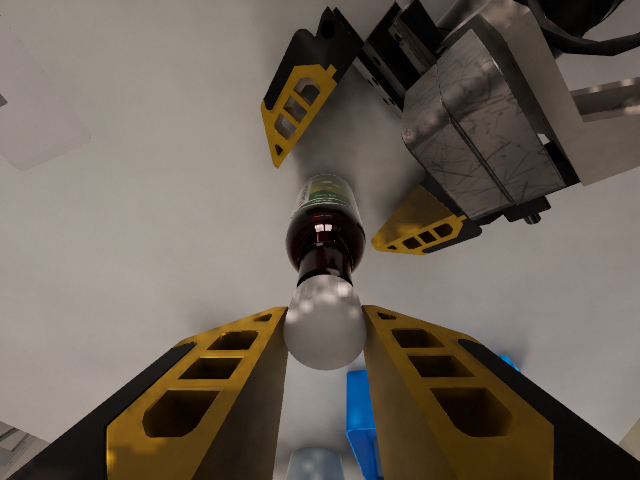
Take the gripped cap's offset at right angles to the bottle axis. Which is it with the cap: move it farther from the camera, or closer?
Move it closer to the camera, 2.7 mm.

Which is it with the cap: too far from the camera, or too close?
Too far from the camera, 2.7 mm.

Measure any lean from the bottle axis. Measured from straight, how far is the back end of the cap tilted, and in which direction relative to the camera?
19°, toward the camera

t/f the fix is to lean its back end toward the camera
false

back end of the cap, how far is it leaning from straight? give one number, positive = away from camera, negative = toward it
-19°
